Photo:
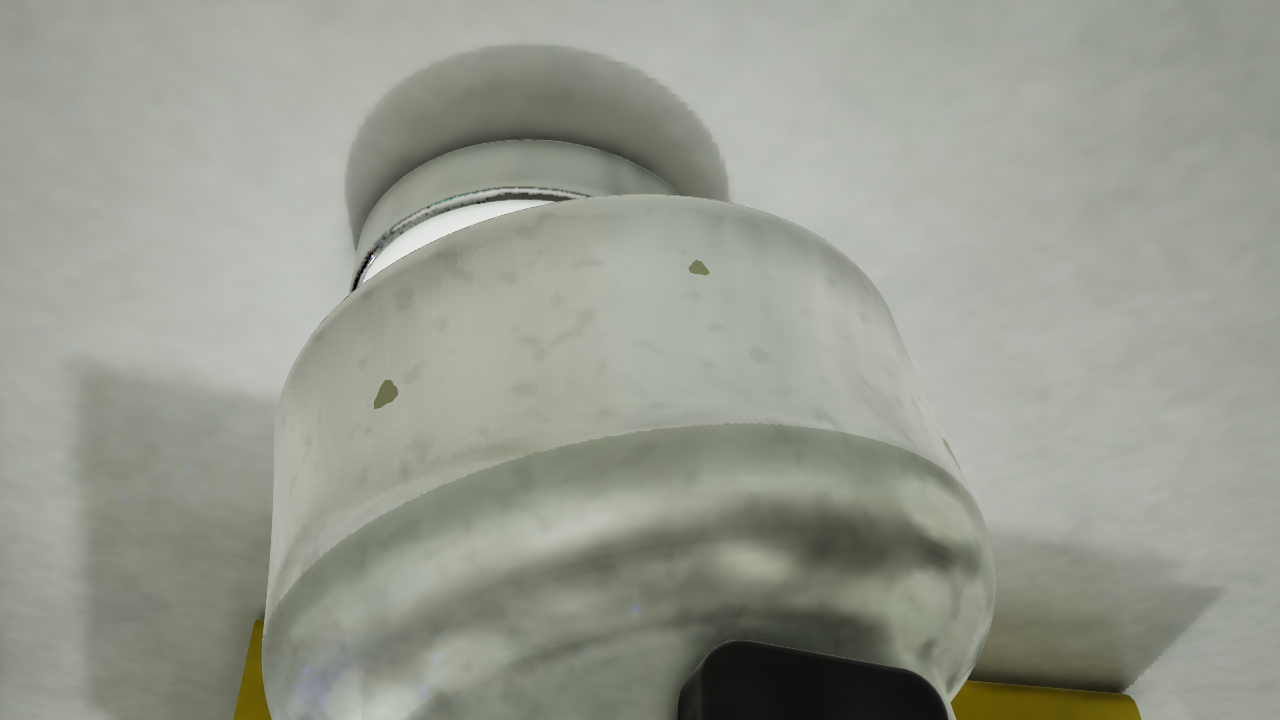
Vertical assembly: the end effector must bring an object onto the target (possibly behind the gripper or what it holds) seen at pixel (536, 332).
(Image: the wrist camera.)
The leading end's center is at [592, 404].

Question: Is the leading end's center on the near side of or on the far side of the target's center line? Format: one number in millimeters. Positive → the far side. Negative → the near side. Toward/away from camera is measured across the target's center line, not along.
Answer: -32.9
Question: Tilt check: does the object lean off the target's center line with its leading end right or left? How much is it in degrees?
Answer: 10° left
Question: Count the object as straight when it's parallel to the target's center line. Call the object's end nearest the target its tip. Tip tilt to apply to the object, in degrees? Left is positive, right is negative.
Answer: -10°
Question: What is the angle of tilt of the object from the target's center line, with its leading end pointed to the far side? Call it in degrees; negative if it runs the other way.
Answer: -1
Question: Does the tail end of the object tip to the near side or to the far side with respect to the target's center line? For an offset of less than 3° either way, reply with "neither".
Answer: neither
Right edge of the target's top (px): [720, 341]
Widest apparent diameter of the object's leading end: 604 px
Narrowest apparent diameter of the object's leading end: 360 px
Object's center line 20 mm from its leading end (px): [618, 539]
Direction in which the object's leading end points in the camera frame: [-0.17, -0.78, 0.61]
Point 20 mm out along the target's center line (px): [529, 425]
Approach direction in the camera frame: [-0.01, -0.76, 0.65]
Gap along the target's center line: 40.9 mm
